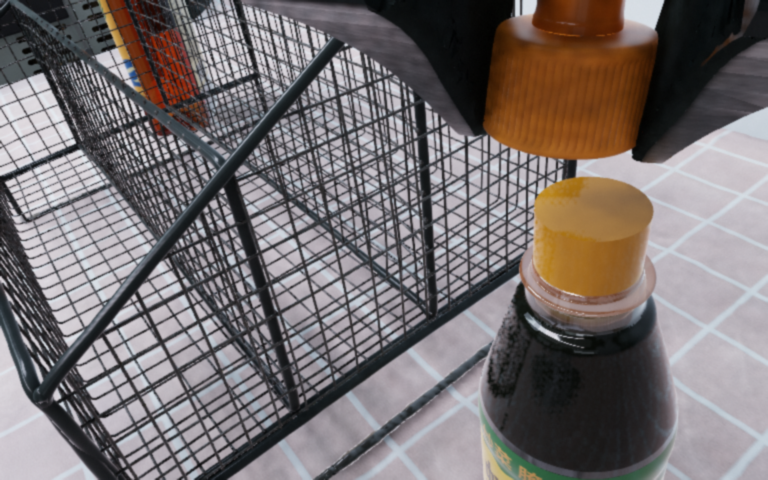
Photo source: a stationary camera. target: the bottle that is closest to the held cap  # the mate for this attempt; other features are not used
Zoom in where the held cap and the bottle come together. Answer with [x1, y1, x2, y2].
[370, 0, 690, 320]
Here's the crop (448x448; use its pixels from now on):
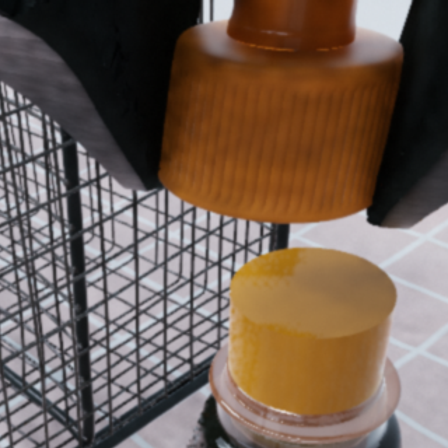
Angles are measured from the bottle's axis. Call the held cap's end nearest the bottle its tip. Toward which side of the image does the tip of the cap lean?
Left
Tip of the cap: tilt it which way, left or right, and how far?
5.7° to the right
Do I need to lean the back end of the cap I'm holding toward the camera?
Yes.
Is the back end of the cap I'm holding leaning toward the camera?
No.
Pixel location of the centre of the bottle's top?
(310, 289)
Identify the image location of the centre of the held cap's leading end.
(265, 179)
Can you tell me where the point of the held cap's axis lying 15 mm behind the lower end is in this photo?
(282, 76)
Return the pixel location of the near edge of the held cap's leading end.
(260, 223)
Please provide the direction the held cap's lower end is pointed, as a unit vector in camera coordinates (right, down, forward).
[0.01, 0.84, 0.54]
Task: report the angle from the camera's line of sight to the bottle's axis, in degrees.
55.1
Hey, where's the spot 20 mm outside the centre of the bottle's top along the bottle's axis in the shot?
(321, 177)
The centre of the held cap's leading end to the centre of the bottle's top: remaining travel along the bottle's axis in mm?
20 mm
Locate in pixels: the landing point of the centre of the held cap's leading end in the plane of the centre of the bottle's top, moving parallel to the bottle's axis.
(259, 292)
